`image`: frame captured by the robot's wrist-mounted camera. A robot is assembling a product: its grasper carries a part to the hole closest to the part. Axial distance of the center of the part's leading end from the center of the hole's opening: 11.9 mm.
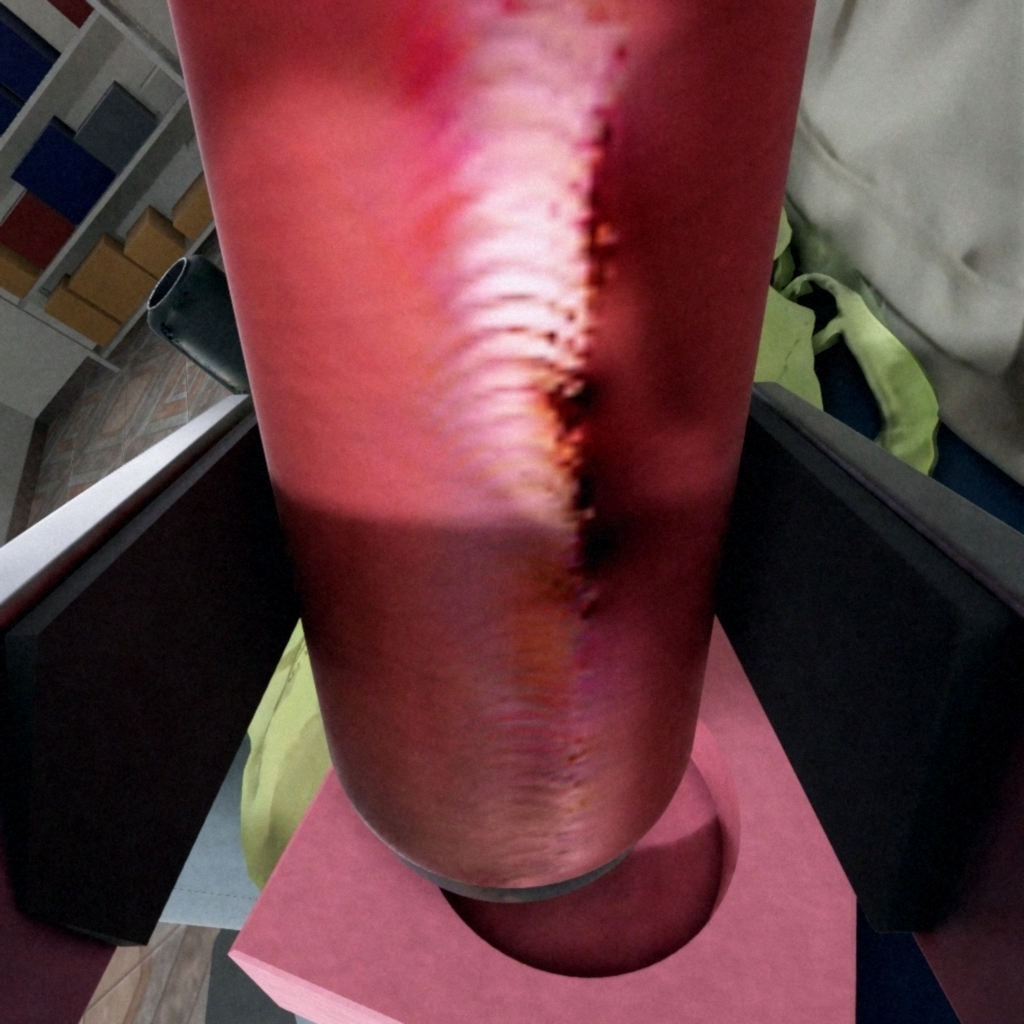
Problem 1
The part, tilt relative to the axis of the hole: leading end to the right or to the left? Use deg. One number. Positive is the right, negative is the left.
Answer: 2

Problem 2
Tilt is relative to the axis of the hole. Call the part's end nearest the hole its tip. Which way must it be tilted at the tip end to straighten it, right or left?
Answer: left

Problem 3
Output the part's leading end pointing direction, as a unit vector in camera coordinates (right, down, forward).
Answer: [0.01, 0.77, 0.64]

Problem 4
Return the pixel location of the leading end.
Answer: (511, 745)

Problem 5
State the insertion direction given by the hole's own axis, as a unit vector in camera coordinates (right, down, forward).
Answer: [-0.01, 0.70, 0.71]

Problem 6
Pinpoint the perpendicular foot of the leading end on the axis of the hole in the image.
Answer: (582, 761)

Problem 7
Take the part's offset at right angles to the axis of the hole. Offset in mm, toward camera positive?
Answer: -1.2 mm

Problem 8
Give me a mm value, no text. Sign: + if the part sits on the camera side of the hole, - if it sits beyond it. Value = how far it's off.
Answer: -1.2

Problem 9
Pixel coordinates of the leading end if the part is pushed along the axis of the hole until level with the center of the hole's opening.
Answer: (511, 776)

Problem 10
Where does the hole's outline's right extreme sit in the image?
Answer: (740, 813)

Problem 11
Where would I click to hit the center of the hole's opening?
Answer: (577, 791)

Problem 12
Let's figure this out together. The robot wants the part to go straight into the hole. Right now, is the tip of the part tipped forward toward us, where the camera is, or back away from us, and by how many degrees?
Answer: Forward toward us, 5 degrees.

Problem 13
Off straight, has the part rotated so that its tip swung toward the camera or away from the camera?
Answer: Toward the camera
